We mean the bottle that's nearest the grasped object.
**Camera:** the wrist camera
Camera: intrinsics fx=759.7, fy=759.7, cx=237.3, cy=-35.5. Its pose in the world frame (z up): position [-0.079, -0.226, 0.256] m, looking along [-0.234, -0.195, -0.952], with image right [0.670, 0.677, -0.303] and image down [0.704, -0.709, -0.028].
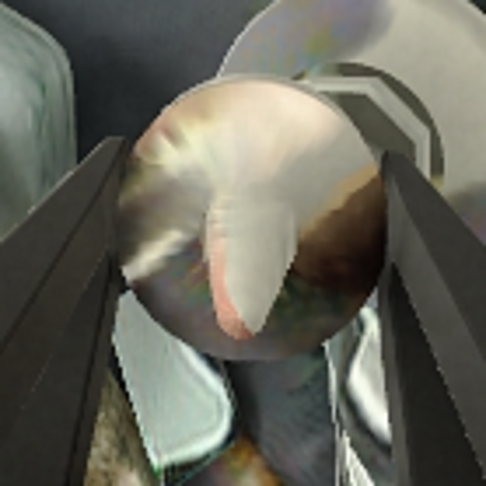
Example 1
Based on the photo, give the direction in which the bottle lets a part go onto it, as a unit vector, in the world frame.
[0.00, 0.00, -1.00]
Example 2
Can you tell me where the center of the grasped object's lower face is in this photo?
[253, 195]
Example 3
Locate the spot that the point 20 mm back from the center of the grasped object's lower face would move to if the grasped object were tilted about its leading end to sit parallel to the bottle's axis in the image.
[207, 236]
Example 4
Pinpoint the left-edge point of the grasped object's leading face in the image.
[130, 194]
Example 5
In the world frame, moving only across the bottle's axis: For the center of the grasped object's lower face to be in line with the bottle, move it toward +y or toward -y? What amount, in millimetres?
7.3 mm +y
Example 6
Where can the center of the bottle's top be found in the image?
[334, 172]
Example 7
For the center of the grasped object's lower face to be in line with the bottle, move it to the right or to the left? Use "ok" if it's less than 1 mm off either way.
right
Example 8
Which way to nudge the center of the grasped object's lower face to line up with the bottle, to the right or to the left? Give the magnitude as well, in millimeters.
9.6 mm right
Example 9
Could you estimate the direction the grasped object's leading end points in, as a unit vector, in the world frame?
[-0.19, -0.17, -0.97]
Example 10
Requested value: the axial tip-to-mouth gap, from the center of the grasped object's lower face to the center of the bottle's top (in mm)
14.9
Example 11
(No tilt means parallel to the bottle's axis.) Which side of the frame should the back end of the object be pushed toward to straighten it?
Left
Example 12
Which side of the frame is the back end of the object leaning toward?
Right
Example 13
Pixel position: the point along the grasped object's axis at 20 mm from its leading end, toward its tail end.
[248, 241]
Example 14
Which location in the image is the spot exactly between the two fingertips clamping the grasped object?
[253, 176]
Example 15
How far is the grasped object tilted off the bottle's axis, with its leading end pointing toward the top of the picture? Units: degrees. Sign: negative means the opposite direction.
1
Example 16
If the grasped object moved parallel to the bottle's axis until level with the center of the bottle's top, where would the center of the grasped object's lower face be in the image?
[278, 172]
